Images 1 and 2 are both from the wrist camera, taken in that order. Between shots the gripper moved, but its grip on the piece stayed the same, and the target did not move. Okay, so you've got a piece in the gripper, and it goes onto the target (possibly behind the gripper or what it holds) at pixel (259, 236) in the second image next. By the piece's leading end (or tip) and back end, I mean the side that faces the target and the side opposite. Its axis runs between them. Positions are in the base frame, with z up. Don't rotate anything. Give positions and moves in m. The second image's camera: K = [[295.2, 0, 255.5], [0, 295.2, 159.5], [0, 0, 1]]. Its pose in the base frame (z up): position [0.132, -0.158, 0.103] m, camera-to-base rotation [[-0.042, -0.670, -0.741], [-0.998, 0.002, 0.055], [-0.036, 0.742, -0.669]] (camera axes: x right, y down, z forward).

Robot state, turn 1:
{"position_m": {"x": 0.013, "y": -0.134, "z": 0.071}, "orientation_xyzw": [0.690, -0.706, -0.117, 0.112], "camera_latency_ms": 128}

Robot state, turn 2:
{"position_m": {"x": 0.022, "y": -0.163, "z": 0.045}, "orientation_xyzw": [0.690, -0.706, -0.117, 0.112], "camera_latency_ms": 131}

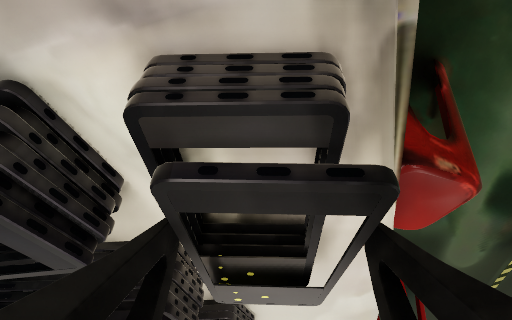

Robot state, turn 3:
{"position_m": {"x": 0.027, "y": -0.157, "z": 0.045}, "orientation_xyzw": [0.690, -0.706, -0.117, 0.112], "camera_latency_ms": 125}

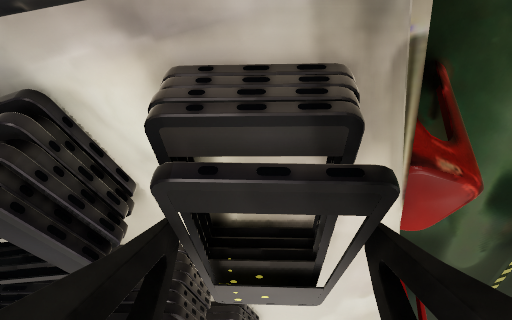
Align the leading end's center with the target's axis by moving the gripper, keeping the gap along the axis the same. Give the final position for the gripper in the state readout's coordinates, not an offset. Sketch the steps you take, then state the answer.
Now at {"x": 0.027, "y": -0.157, "z": 0.045}
Move by {"x": 0.005, "y": 0.005, "z": 0.000}
x: 0.027 + 0.005 = 0.032
y: -0.157 + 0.005 = -0.152
z: 0.045 + 0.000 = 0.045
Answer: {"x": 0.032, "y": -0.152, "z": 0.045}
